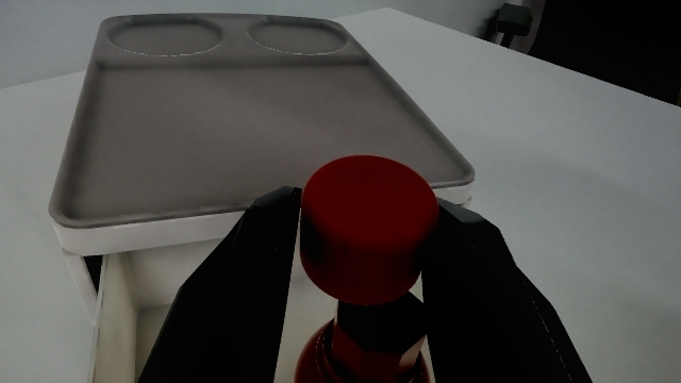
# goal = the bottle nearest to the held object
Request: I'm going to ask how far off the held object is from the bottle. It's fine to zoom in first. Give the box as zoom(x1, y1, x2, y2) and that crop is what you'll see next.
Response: zoom(190, 73, 500, 383)
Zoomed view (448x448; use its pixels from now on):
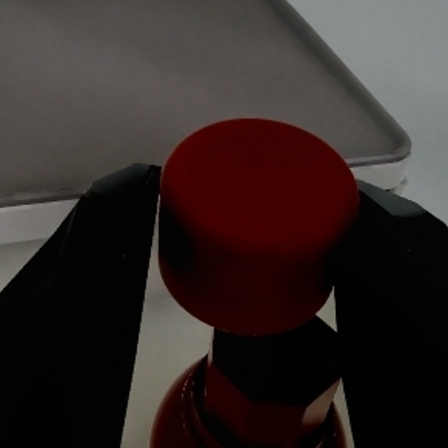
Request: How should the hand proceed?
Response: Tilt the held object's rear end 6° away from the camera, pivoting on its lower end. Shift the held object 8.8 mm right and 2.9 mm toward the camera. Then guide it straight on.
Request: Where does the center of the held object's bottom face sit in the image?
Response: (246, 258)
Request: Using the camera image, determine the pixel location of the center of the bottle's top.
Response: (276, 345)
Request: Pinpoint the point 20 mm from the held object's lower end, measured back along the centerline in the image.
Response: (262, 175)
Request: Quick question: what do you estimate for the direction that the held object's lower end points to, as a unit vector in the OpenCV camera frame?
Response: [-0.08, 0.72, 0.69]
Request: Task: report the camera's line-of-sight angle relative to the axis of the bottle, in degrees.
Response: 38°
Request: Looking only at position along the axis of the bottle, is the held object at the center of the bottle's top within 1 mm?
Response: no
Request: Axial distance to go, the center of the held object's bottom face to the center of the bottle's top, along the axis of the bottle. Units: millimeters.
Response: 16.8 mm
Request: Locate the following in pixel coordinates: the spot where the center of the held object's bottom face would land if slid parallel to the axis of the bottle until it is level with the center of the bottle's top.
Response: (233, 320)
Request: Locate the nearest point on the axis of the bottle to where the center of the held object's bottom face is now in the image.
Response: (294, 283)
